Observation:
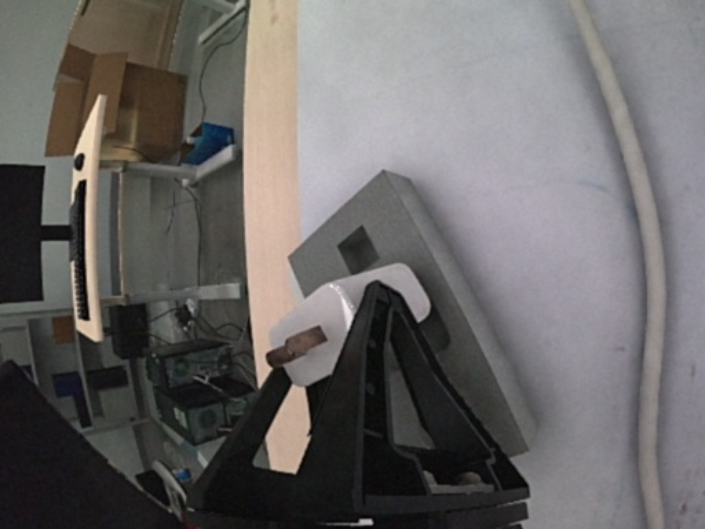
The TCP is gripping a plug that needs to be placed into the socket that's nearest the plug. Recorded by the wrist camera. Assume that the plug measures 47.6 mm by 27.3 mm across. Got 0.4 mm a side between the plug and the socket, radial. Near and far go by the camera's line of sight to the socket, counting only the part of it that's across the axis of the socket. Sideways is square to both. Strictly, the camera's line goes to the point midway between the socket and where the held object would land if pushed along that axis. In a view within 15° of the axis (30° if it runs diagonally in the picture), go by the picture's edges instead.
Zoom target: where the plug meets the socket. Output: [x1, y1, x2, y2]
[200, 170, 470, 440]
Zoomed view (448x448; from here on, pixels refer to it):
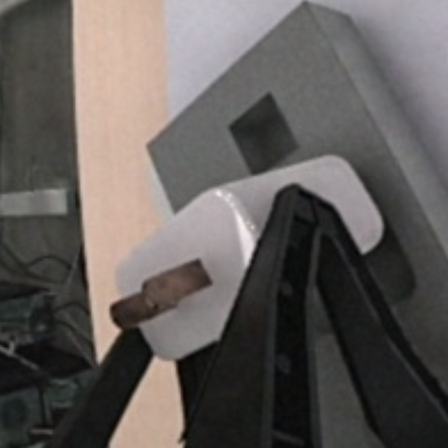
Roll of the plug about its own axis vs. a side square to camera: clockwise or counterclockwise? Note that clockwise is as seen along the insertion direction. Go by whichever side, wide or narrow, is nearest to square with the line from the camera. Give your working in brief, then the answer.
Across its leading end, its midline runs from (281, 189) to (328, 271)
Square to the camera, that would run from (285, 187) to (324, 273)
So it's rolled about 6° counterclockwise
Final answer: Counterclockwise
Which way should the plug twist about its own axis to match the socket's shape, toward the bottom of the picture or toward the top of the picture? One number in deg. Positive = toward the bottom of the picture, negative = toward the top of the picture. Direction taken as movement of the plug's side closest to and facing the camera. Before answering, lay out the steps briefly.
Across its leading end, its midline runs from (281, 189) to (328, 271)
Matched to the socket, that would run from (282, 189) to (328, 271)
So it's rolled about 1° toward the top of the picture
Final answer: 1
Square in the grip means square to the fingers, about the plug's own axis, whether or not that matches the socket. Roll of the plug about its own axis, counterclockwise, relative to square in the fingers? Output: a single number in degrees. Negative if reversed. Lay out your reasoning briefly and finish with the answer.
Across its leading end, its midline runs from (281, 189) to (328, 271)
Square in the fingers, that would run from (281, 190) to (329, 270)
So it's rolled about 0°
Final answer: 0
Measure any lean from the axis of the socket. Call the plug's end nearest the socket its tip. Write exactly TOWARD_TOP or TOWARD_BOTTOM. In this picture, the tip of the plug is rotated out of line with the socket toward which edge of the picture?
TOWARD_TOP
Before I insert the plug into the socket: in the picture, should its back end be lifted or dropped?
Lifted
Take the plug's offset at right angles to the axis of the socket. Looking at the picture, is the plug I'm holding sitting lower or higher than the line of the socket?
higher
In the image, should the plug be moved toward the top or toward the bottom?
Bottom
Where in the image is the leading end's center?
(305, 230)
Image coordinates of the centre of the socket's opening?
(333, 282)
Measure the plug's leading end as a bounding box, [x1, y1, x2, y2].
[237, 156, 384, 294]
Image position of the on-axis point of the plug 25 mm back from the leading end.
(252, 254)
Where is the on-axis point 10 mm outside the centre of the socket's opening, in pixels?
(314, 289)
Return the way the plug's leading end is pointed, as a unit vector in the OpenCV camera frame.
[0.59, -0.14, 0.80]
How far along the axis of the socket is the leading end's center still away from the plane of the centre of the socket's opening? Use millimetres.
5.8 mm
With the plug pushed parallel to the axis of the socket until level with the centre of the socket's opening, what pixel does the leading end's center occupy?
(316, 227)
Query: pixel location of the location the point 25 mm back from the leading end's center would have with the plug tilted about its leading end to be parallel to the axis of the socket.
(248, 243)
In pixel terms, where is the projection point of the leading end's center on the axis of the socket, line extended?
(322, 286)
